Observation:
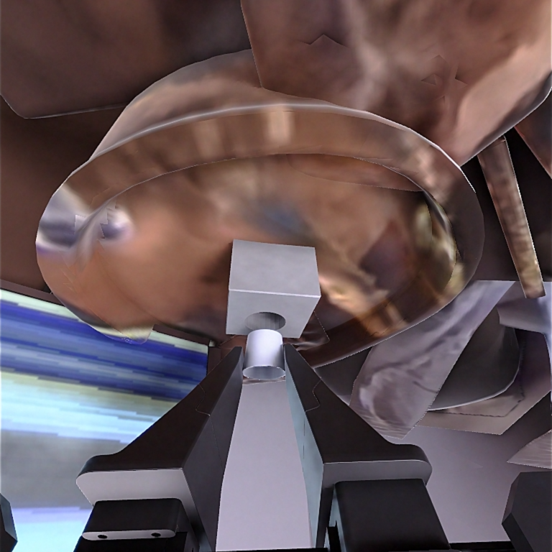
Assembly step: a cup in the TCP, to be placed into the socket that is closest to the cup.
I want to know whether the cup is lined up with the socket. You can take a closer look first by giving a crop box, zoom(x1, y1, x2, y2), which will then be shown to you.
zoom(210, 300, 320, 410)
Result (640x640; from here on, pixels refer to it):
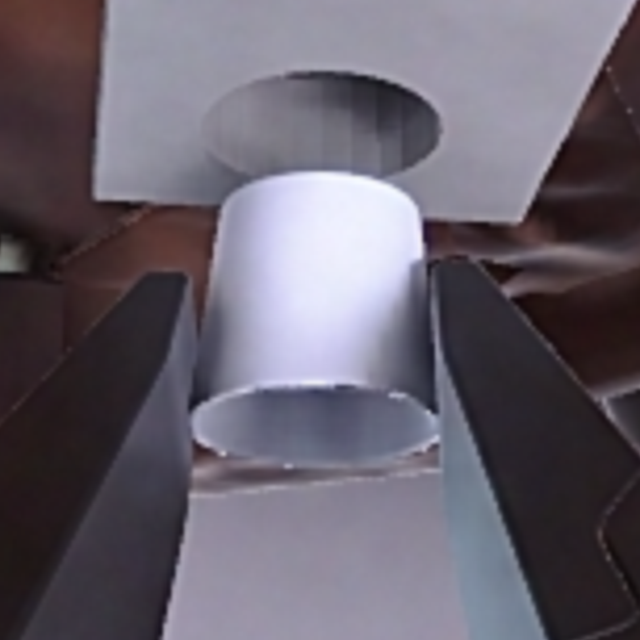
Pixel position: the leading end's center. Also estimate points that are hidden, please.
(320, 213)
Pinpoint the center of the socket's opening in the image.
(321, 132)
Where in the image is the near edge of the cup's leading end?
(320, 168)
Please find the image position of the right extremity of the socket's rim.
(442, 132)
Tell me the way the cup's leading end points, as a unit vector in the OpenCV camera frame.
[0.00, -0.81, 0.59]
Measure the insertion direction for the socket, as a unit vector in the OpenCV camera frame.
[-0.02, -0.80, 0.61]
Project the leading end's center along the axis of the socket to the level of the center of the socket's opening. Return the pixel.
(320, 153)
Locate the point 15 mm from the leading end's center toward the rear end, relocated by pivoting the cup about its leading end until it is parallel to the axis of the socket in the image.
(319, 375)
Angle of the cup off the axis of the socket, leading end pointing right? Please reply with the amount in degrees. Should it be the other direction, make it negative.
+1
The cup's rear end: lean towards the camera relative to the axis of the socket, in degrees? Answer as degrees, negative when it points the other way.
-1
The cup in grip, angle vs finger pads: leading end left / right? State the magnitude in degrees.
right, 2°
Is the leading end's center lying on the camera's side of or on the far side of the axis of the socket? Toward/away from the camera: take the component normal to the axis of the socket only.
far side
